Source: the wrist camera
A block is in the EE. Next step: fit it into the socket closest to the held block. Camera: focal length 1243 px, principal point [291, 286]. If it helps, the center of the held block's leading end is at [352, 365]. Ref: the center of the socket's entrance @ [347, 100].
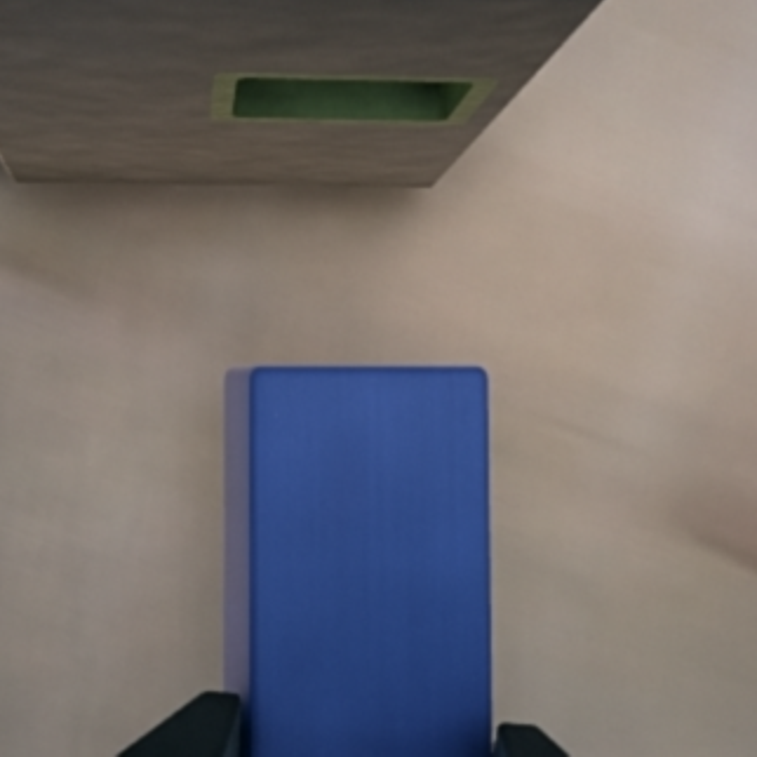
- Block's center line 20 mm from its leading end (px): [353, 557]
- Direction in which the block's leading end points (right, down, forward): [0.00, -1.00, 0.07]
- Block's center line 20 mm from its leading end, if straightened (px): [355, 559]
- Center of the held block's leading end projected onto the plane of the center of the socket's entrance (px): [349, 83]
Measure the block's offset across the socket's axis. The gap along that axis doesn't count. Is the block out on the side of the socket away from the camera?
No
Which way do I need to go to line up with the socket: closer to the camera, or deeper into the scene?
Deeper into the scene.
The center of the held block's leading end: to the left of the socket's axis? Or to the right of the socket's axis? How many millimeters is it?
0 mm
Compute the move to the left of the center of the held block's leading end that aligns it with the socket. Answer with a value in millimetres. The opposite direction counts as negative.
0
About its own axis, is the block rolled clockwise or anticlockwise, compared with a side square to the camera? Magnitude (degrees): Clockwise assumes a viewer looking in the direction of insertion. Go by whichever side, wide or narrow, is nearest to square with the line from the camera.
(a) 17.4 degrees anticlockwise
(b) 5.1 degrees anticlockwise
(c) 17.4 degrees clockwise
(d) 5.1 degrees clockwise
c
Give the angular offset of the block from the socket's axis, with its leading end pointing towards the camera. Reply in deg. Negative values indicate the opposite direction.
4.0
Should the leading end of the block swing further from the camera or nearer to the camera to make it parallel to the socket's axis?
Further
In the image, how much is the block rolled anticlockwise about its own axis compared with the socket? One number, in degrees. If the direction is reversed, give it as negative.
-9.6
